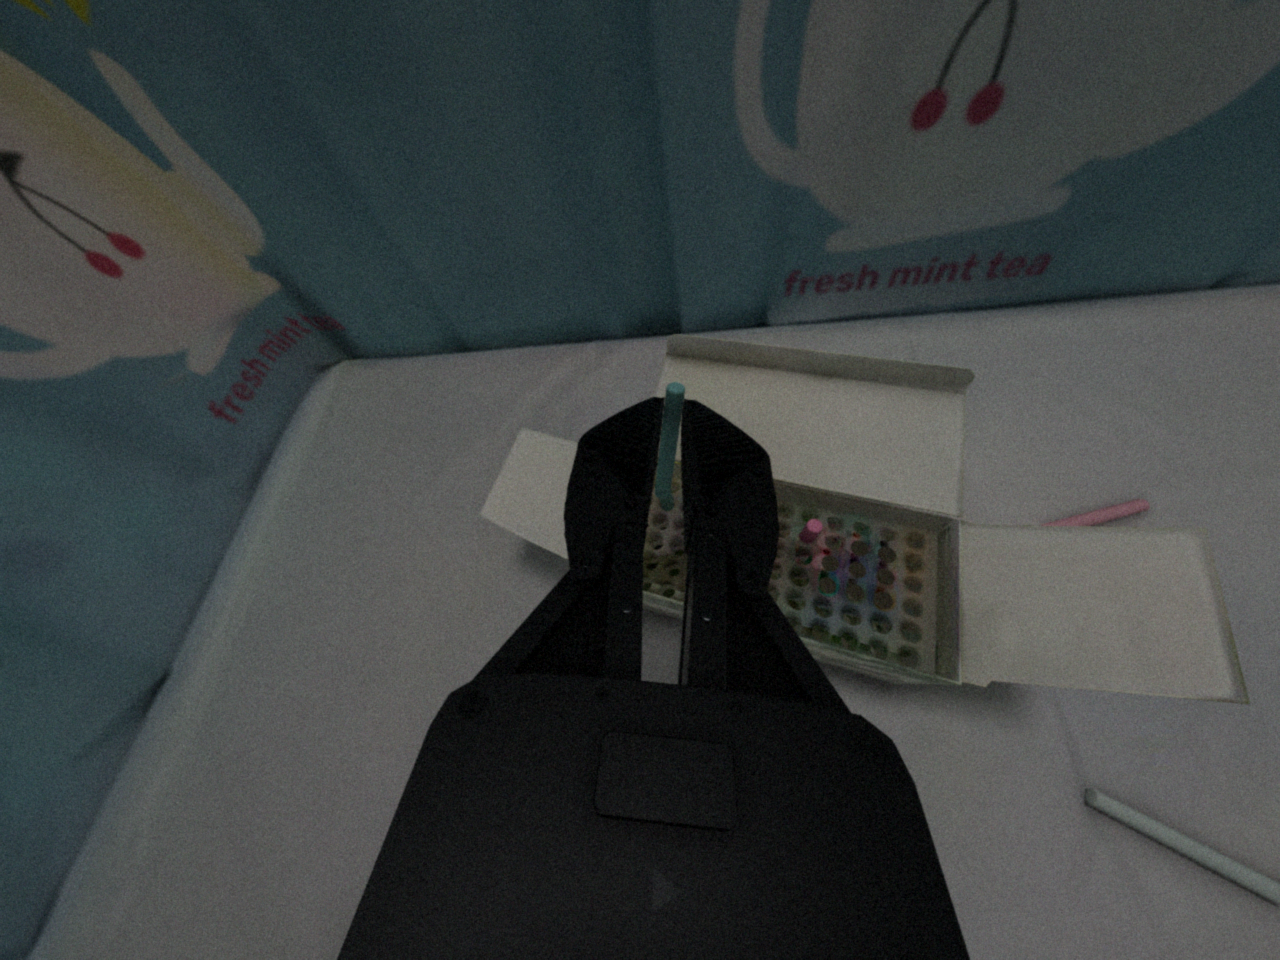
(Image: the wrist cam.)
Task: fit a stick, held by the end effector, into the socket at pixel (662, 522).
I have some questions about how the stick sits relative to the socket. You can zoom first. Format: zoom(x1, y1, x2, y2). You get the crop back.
zoom(620, 430, 730, 540)
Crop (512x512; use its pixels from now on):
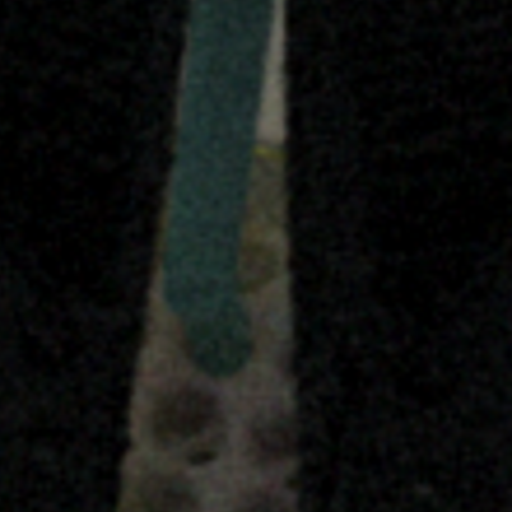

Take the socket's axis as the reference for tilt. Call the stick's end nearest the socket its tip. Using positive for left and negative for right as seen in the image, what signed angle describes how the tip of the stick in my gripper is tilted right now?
14°

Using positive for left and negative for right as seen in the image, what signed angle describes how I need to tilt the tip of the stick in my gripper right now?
-14°

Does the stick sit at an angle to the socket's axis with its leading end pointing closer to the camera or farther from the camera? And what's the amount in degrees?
13° closer

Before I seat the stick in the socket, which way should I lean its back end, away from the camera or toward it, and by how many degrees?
Toward the camera, by 13 degrees.

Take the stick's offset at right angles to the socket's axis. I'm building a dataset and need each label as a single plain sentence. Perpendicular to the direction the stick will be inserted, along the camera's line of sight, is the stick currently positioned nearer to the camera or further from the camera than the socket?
It is positioned further from the camera.
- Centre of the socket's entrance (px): [195, 432]
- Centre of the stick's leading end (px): [196, 293]
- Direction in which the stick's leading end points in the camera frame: [-0.04, 0.66, 0.75]
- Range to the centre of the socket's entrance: 25.0 cm
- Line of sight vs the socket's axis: 21°
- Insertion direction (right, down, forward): [0.15, 0.43, 0.89]
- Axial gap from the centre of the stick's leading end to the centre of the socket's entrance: 27.6 mm
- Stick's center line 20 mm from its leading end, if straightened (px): [178, 219]
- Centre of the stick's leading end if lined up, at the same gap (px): [172, 352]
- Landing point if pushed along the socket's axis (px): [217, 379]
